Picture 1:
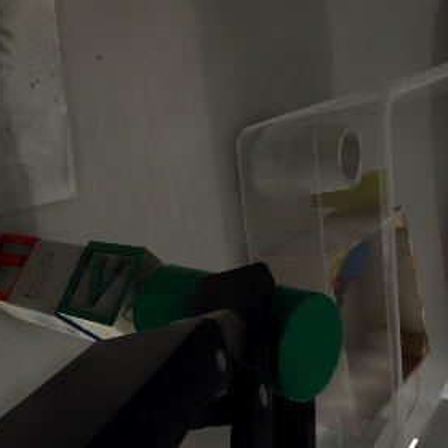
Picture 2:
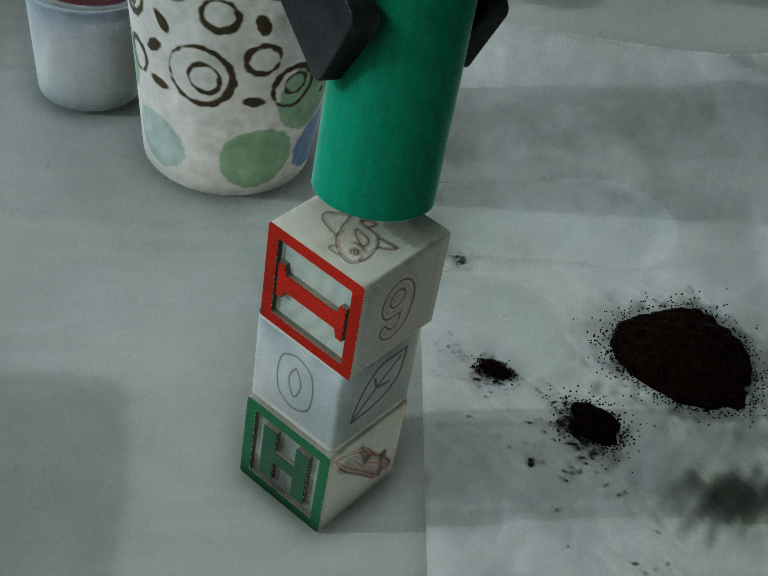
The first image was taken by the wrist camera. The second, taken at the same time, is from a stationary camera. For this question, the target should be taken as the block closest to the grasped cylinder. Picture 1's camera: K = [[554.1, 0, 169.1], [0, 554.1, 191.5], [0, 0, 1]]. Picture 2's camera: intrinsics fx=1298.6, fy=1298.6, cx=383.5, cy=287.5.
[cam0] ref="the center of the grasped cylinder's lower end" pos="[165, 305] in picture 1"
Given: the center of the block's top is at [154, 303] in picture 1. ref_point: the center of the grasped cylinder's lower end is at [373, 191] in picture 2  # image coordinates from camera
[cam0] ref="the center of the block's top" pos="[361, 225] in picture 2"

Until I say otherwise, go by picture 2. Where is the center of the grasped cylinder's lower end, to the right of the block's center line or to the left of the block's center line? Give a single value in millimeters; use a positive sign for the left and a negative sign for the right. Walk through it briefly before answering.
Leading end at [373, 191], block at [361, 225]
Gap along the axis ≈ 8.0 mm
Pushed straight on, it lands at [368, 218]
Its miss has a component of 6.5 px to the right
Scale that way ≈ 4.34 px/mm
Offset = 6.5 / 4.34 = 1.5 mm
Answer: -1.5

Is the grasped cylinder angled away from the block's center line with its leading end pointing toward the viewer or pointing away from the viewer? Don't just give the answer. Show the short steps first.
Leading end at [373, 191]
30 mm back along its center line: [393, 68]
If it were straight, that would be at [391, 80]
The difference has a component of 13.5 px away from the viewer
At about 2.55 px/mm, that's 13.5 / 2.55 = 5.3 mm
Its rear end leans asin(5.3 / 30) = 10° that way, so its leading end points toward the viewer
Answer: Toward

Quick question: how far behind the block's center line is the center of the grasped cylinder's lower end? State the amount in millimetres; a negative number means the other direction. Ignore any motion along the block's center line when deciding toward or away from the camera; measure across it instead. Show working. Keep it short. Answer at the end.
Picture 2: leading end at [373, 191], block at [361, 225]
Picture 1: leading end at [165, 305], block at [154, 303]
Let g be the gap along the axis, d the offset away from picture 2's camera, and s the offset to the right in picture 2
s ≈ 1.5 mm
In picture 2 it looks 8.3 mm out along the axis: 0.77 g + 0.63 d = 8.3
In picture 1 it looks 3.9 mm out along the axis: 0.77 g - 0.6 d - 0.23 s = 3.9
Solving: g = 8.1 mm, d = 3.3 mm
Answer: 3.3
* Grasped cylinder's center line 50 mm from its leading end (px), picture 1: [280, 341]
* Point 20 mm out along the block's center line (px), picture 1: [198, 313]
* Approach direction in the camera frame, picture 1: [-0.77, -0.03, 0.64]
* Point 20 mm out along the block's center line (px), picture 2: [372, 156]
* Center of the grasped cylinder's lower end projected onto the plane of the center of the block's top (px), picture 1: [147, 301]
